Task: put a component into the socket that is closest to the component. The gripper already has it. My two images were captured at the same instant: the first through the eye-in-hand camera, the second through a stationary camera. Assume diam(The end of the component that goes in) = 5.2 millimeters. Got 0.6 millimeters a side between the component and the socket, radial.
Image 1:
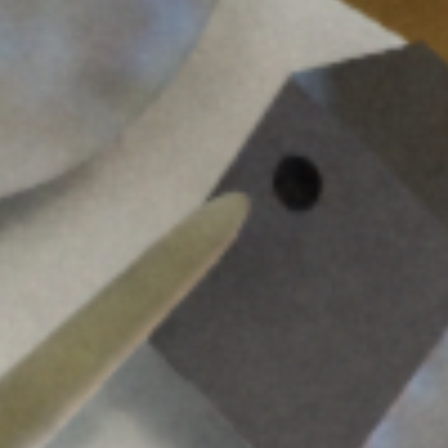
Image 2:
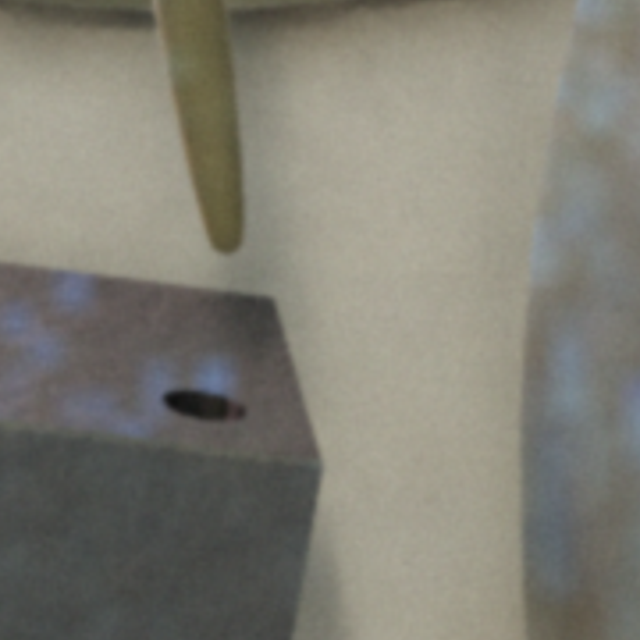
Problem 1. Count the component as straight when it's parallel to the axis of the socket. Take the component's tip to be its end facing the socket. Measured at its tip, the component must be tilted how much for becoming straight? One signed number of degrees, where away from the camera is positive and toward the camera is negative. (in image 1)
-23°
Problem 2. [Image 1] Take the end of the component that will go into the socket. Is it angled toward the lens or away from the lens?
Away from the lens
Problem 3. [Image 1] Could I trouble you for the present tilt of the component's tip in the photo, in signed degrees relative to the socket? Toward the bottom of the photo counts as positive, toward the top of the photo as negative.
-6°
